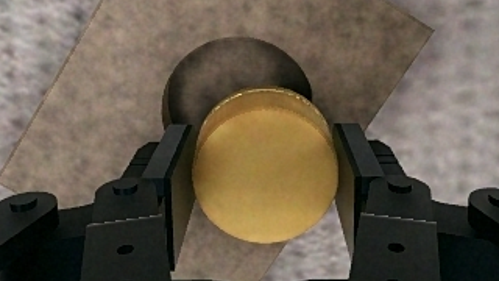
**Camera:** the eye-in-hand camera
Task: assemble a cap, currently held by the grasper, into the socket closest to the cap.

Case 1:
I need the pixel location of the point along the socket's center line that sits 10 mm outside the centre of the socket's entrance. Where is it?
(236, 123)
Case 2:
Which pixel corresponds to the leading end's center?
(264, 150)
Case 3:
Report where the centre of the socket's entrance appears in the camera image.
(238, 111)
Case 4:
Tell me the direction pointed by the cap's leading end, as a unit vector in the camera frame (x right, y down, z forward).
[-0.01, -0.19, 0.98]
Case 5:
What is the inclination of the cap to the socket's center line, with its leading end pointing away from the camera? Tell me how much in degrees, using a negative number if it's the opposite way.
-1
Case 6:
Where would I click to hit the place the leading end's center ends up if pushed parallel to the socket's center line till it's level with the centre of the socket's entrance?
(264, 146)
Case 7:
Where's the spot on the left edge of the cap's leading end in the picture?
(196, 147)
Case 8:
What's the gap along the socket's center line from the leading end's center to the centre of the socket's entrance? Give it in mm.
3 mm
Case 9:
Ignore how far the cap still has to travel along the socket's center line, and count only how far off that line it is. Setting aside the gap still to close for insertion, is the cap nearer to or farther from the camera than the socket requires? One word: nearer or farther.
farther
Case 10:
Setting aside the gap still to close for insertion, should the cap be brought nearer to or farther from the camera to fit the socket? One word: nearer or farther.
nearer
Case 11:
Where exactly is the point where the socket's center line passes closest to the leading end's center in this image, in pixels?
(237, 115)
